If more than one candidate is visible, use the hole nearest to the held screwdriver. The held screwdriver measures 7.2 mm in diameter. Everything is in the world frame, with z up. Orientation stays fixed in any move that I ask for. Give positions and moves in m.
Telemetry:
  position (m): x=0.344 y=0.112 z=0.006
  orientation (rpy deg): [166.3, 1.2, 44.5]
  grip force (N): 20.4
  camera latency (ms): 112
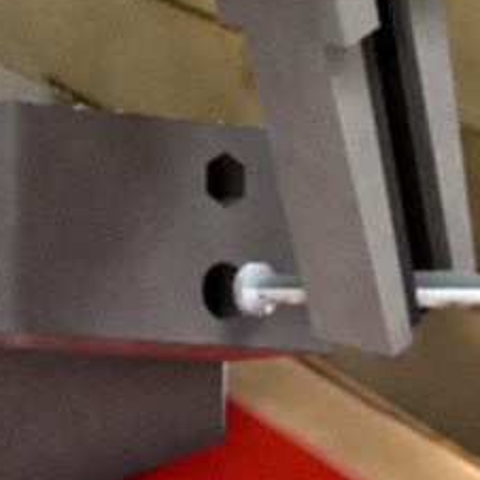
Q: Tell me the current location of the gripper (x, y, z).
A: x=0.344 y=0.112 z=0.006
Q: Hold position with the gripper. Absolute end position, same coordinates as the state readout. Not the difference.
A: x=0.344 y=0.112 z=0.006
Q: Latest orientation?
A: [166.3, 1.2, 44.5]
